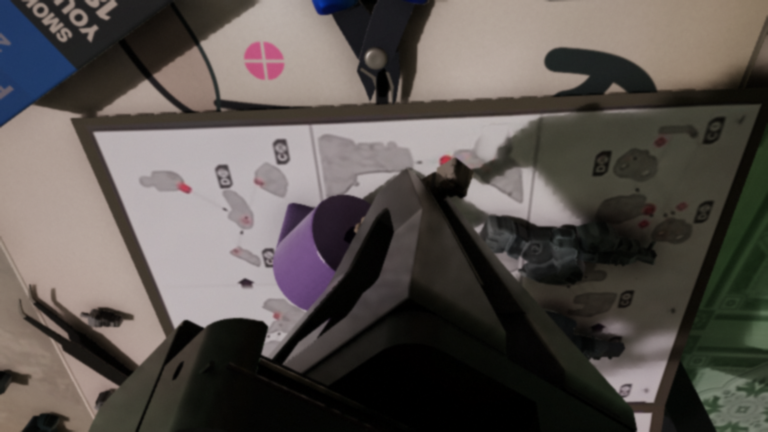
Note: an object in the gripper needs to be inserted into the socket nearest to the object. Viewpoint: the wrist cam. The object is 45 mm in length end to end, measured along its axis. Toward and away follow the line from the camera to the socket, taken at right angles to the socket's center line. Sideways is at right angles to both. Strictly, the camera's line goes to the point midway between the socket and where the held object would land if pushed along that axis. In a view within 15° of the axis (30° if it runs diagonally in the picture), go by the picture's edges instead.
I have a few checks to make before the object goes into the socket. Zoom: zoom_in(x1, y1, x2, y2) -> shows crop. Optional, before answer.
zoom_in(300, 190, 400, 290)
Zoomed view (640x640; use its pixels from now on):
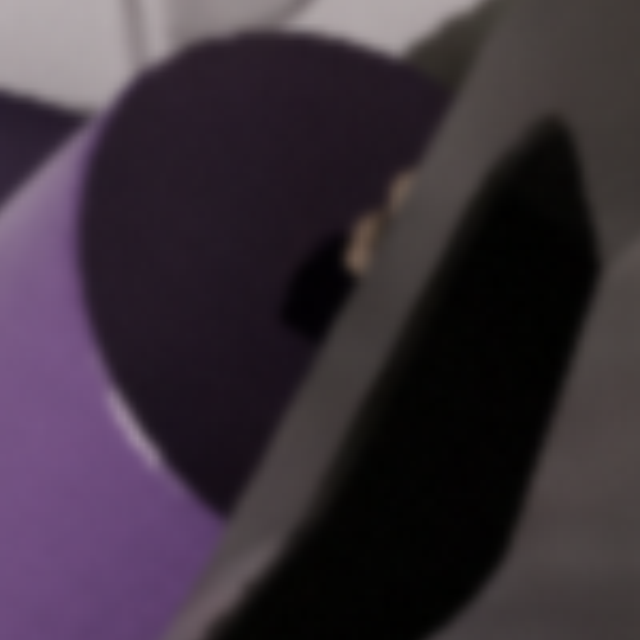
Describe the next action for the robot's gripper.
Tilt the object's rear end 5.9° toward the top of the picture, pivoting on its leading end. Shift the object 3 mm to the far side. Then guide it straight in.
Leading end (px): [411, 250]
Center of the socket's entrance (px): [354, 300]
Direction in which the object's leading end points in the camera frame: [-0.60, 0.35, 0.73]
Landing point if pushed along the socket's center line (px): [318, 325]
